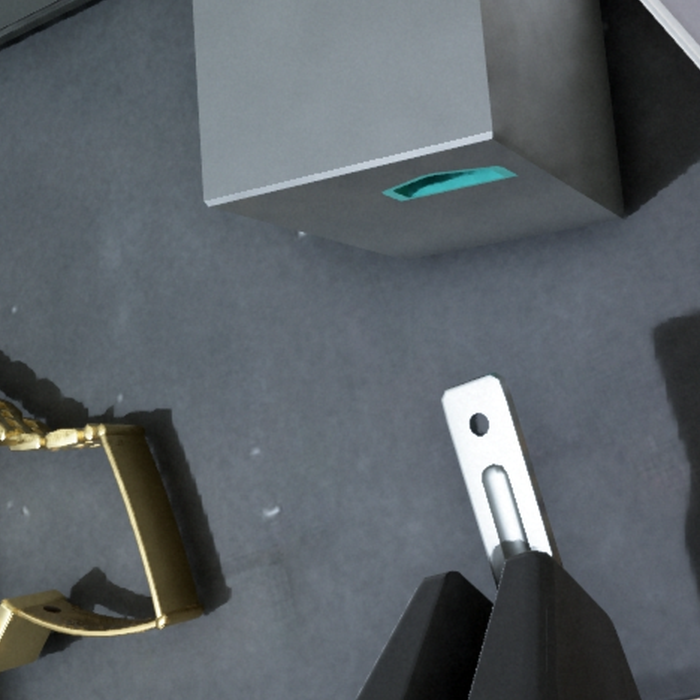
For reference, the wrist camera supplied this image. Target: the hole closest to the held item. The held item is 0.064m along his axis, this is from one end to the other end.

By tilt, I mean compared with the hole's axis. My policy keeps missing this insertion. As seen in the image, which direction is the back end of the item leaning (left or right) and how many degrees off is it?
Right, 11 degrees
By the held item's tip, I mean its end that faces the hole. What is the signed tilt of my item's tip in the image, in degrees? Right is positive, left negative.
-11°
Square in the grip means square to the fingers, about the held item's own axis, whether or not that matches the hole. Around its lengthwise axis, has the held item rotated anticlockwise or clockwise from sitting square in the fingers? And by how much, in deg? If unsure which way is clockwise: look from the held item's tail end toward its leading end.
6° anticlockwise
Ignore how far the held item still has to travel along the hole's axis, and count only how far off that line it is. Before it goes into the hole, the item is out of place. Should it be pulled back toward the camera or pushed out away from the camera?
Pushed out
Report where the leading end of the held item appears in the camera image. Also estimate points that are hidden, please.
(469, 380)
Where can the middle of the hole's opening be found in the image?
(443, 181)
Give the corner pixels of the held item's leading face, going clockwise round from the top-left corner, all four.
(436, 391), (496, 370), (502, 369), (443, 390)
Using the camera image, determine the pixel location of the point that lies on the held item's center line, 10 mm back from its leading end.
(500, 484)
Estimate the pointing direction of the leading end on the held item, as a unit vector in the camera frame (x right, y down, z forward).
[-0.29, -0.95, 0.16]
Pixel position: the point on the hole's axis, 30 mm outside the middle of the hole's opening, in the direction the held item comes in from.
(471, 489)
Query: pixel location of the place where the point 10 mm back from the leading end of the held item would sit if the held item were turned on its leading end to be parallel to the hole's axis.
(479, 488)
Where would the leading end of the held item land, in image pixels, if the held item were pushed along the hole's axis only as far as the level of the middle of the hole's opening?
(450, 176)
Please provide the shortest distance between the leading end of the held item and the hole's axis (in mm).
2.0
